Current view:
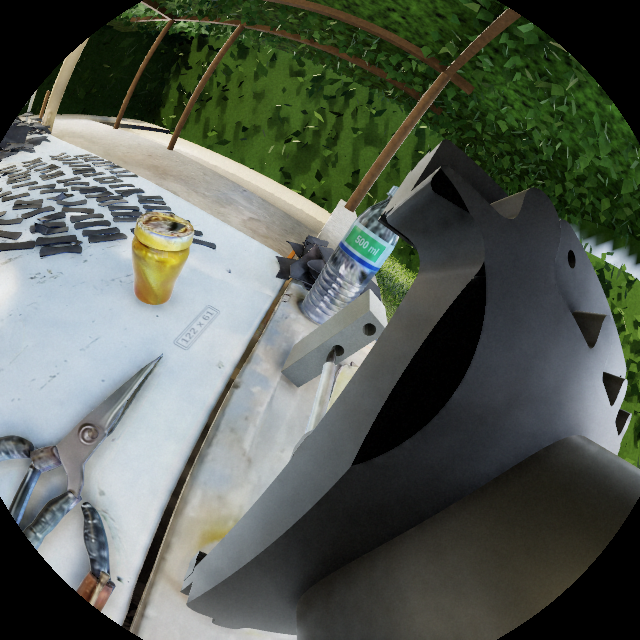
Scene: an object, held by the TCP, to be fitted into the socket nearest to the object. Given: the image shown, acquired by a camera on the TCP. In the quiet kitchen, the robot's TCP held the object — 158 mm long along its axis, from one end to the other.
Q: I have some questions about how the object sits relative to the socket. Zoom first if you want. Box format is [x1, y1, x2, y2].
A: [290, 310, 390, 410]
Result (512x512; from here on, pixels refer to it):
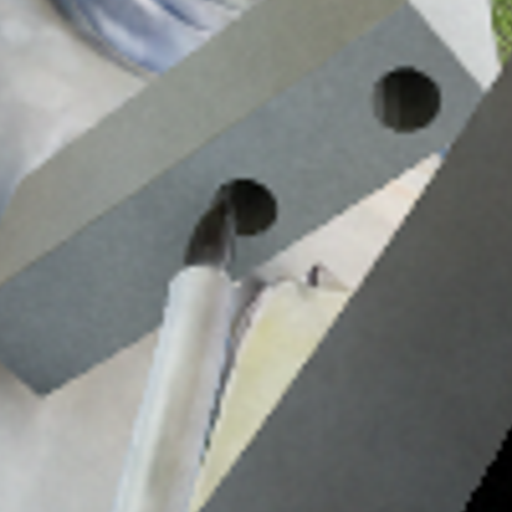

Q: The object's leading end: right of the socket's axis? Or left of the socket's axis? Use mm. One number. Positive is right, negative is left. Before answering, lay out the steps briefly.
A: Leading end at x=223, y=209, socket at x=243, y=208
Gap along the axis ≈ 1.7 mm
Pushed straight in, it lands at x=224, y=203
Its miss has a component of 19.6 px left
Scale that way ≈ 6.13 px/mm
Offset = 19.6 / 6.13 = 3.2 mm
Final answer: -3.2

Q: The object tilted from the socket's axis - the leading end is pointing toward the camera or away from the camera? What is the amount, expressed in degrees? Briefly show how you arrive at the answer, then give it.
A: If it were straight, the object would be seen about 35° from end-on
It's seen about 34° from end-on
Its back end leans 35 - 34 = 1° toward the camera, so its leading end points away from the camera
Final answer: 1° away

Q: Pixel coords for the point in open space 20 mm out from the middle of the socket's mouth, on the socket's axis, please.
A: x=227, y=281

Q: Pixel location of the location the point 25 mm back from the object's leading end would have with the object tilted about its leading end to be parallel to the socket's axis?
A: x=200, y=303

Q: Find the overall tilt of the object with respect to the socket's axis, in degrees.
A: 1
